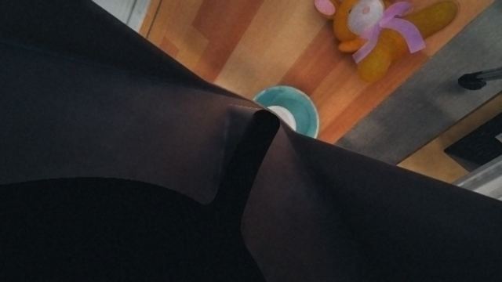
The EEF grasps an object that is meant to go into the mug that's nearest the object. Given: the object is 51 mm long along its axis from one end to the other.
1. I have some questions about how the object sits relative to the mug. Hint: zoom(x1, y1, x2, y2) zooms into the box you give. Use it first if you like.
zoom(210, 80, 330, 200)
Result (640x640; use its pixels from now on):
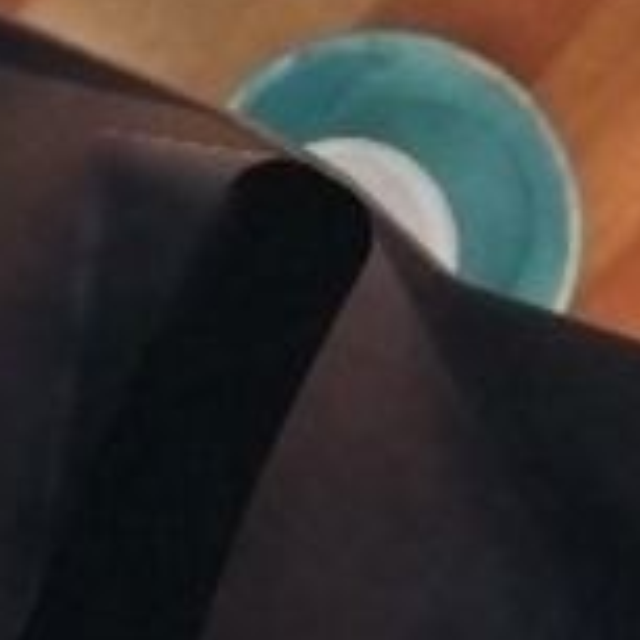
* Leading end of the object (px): (348, 249)
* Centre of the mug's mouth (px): (364, 240)
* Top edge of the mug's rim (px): (371, 42)
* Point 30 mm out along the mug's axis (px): (309, 264)
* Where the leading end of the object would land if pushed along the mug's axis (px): (365, 241)
